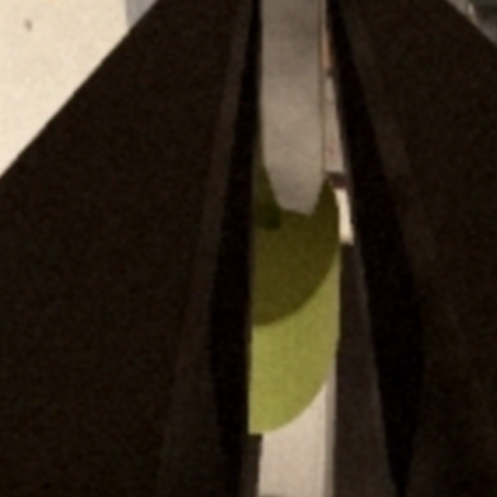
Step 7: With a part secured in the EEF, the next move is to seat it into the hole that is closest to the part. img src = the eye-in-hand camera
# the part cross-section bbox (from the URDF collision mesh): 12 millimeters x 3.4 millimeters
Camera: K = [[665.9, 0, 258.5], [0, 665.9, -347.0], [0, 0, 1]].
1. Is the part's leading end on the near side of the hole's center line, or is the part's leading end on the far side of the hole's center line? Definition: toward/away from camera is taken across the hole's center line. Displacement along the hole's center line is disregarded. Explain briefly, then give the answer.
Leading end at [296, 204], hole at [248, 213]
Gap along the axis ≈ 8.0 mm
Pushed straight in, it lands at [296, 234]
Its miss has a component of 21.3 px to the near side
Scale that way ≈ 5.75 px/mm
Offset = 21.3 / 5.75 = 3.7 mm
=> Near side
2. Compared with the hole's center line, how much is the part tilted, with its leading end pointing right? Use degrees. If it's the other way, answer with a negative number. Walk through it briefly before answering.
Leading end at [296, 204]
30 mm back along its center line: [292, 81]
If it were straight, that would be at [295, 84]
The difference has a component of 3.2 px left
At about 5.71 px/mm, that's 3.2 / 5.71 = 0.6 mm
Its rear end leans asin(0.6 / 30) = 1° that way, so its leading end points right
=> 1
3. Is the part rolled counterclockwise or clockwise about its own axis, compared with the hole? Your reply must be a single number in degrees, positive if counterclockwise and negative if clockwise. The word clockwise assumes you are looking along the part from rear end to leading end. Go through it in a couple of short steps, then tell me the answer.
Across its leading end, its midline runs from [277, 200] to [315, 209]
Matched to the hole, that would run from [277, 203] to [315, 206]
So it's rolled about 9° clockwise
=> -9
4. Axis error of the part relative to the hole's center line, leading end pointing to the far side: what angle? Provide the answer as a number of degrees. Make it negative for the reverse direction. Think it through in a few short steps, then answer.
If it were straight, the part would be seen about 33° from end-on
It's seen about 34° from end-on
Its rear end leans 34 - 33 = 1° to the far side, so its leading end points to the near side
=> -1
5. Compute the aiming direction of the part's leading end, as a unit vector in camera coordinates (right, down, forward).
[0.04, 0.96, 0.29]
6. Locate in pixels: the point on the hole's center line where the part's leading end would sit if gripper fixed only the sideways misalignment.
[247, 185]
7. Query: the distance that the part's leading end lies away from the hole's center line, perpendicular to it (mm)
10.0
